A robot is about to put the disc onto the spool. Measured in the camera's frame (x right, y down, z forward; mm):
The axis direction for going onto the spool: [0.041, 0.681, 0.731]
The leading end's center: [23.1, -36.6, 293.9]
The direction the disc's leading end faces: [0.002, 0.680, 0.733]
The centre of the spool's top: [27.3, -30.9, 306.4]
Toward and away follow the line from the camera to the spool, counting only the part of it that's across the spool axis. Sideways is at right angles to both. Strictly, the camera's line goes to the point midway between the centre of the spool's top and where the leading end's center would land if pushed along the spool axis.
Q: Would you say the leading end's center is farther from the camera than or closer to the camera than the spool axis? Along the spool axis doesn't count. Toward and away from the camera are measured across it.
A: closer

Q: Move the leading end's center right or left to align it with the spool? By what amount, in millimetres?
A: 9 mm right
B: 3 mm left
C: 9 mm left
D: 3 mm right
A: D

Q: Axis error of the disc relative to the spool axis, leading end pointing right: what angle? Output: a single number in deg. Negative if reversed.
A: -2
